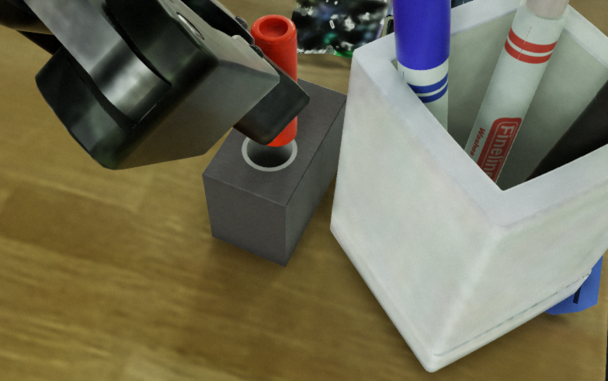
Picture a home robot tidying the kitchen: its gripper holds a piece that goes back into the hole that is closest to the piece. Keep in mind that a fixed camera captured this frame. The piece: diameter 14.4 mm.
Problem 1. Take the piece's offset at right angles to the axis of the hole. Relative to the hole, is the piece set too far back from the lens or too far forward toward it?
Too far back from the lens, 2.9 mm.

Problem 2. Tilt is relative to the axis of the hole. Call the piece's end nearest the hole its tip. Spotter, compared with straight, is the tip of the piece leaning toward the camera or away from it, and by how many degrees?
Toward the camera, 3.0°

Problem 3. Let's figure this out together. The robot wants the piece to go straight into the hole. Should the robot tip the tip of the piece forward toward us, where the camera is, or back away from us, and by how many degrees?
Back away from us, 3.0 degrees.

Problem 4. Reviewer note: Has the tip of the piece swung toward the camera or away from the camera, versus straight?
The tip has swung 3.0° toward the camera.

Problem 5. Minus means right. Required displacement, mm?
2.3 mm

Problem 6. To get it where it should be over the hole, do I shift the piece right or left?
left

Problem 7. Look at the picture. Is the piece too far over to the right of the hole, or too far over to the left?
right
